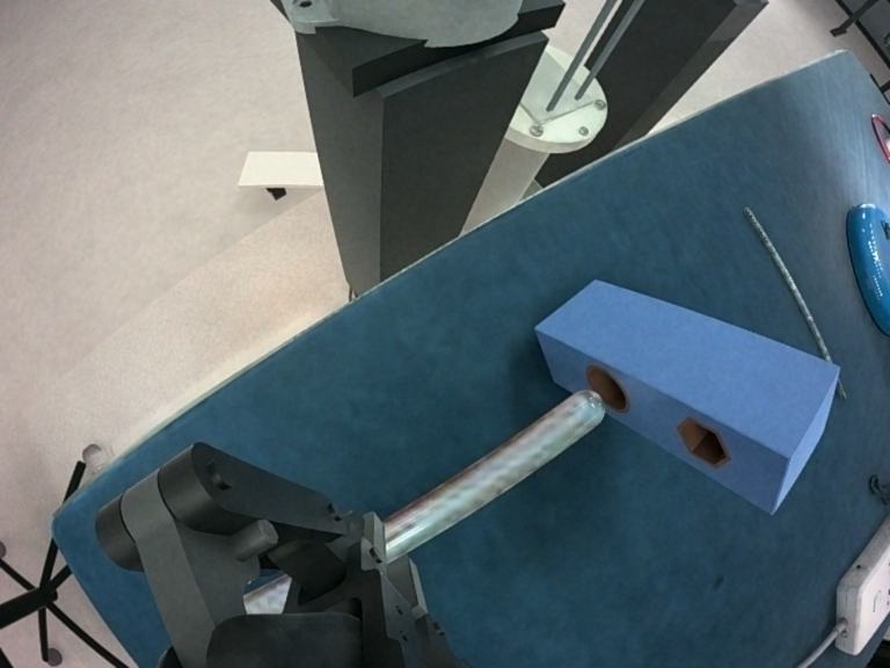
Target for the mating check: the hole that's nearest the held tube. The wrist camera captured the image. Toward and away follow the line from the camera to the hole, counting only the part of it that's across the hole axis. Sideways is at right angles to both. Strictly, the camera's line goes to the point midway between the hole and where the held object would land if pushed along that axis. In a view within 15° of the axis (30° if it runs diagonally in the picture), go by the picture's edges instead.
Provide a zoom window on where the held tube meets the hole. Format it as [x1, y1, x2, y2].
[490, 330, 700, 540]
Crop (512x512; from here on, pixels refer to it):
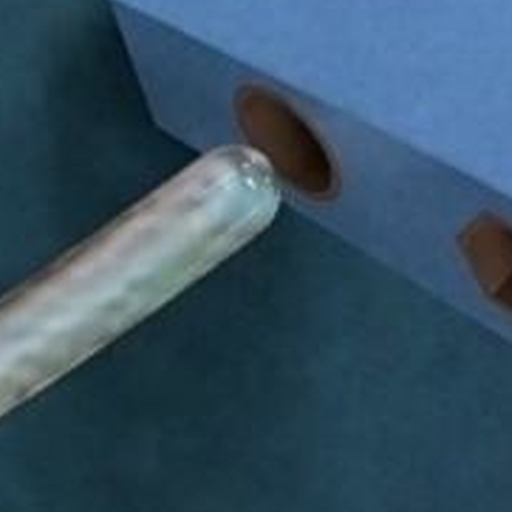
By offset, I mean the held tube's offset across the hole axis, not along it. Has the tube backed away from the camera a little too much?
No
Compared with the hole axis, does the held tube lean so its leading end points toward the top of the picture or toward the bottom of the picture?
Down
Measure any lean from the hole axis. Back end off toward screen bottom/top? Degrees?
Toward screen top, 5.1°
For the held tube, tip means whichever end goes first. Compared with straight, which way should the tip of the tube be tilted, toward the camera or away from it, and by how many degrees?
Away from the camera, 4.7°
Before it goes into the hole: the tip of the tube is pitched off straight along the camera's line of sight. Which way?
Toward the lens
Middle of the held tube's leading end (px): (268, 165)
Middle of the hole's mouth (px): (285, 144)
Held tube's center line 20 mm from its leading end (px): (170, 238)
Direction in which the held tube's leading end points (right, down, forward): [0.84, -0.53, 0.12]
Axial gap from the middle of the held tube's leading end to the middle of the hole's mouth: 6.2 mm
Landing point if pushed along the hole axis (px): (294, 141)
